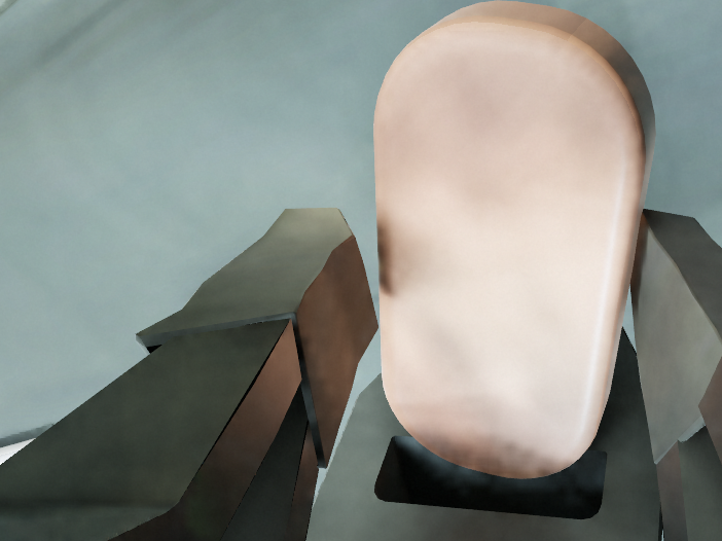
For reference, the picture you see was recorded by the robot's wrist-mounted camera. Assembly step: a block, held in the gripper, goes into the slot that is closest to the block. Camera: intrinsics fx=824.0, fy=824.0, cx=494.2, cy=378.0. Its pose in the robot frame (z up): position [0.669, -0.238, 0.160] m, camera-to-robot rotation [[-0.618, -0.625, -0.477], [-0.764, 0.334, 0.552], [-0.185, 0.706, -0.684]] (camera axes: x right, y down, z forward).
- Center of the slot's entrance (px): [489, 475]
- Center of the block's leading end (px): [489, 455]
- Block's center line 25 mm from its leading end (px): [498, 327]
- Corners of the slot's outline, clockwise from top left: [392, 435], [607, 451], [599, 521], [369, 500]
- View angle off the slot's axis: 39 degrees
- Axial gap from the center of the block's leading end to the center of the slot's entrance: 2 mm
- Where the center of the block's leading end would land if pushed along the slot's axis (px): [490, 462]
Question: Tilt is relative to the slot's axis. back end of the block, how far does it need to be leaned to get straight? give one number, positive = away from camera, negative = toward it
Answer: -6°
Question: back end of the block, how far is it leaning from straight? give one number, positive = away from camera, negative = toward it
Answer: +6°
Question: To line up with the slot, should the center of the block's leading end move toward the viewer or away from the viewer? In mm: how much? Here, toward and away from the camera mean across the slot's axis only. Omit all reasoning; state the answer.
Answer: 3 mm toward
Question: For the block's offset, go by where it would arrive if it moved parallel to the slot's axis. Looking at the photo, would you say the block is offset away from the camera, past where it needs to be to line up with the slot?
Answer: Yes
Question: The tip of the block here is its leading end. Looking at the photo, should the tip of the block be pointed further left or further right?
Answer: It should be pointed further right.
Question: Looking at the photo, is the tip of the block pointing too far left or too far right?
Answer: It's pointing too far left.
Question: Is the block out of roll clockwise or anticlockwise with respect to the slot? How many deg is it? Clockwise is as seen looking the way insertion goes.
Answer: 7 degrees clockwise
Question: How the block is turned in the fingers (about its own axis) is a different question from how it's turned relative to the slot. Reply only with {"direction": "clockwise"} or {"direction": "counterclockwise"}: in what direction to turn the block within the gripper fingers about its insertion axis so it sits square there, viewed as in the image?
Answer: {"direction": "counterclockwise"}
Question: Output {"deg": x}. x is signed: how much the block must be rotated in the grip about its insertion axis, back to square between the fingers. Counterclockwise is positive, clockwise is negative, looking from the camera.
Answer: {"deg": 16}
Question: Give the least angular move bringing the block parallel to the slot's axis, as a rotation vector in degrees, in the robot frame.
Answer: [-5, -7, 8]
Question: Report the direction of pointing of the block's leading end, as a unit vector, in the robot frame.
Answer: [-0.75, 0.65, 0.15]
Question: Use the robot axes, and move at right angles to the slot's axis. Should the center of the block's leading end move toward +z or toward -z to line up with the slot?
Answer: +z
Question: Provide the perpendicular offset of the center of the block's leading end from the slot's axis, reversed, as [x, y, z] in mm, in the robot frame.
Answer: [-0.2, -0.3, 2.7]
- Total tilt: 11 degrees
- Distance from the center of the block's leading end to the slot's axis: 3 mm
